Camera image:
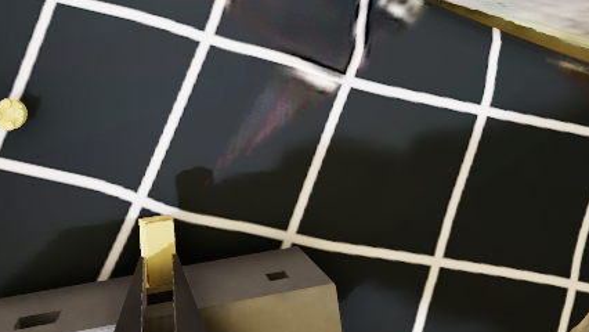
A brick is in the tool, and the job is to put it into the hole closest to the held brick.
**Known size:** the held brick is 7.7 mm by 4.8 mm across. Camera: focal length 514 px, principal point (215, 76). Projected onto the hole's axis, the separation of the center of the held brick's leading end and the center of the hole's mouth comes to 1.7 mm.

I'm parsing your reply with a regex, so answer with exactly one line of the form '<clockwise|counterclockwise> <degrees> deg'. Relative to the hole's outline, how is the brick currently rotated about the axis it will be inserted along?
counterclockwise 14 deg

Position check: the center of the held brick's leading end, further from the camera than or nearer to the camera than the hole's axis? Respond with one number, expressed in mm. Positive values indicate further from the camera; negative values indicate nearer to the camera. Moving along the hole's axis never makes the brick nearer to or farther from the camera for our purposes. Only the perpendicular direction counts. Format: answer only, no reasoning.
4.0

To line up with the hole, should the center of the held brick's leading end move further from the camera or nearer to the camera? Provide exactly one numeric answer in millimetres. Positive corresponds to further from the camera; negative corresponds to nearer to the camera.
-4.0

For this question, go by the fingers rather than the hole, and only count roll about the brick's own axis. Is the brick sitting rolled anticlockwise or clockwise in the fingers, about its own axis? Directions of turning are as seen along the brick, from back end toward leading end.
Anticlockwise

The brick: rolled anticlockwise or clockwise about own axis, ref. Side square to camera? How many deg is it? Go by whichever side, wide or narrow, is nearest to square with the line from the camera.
Anticlockwise, 14°

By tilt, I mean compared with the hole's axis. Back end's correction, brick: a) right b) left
b

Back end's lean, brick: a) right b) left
a
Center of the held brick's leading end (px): (160, 283)
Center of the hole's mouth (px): (161, 297)
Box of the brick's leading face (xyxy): [143, 278, 177, 289]
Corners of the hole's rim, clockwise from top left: (140, 295), (180, 288), (182, 299), (139, 307)
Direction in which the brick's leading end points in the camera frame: [0.07, 1.00, -0.05]
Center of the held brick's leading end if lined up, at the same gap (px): (160, 290)
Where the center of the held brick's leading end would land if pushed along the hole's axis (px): (161, 290)
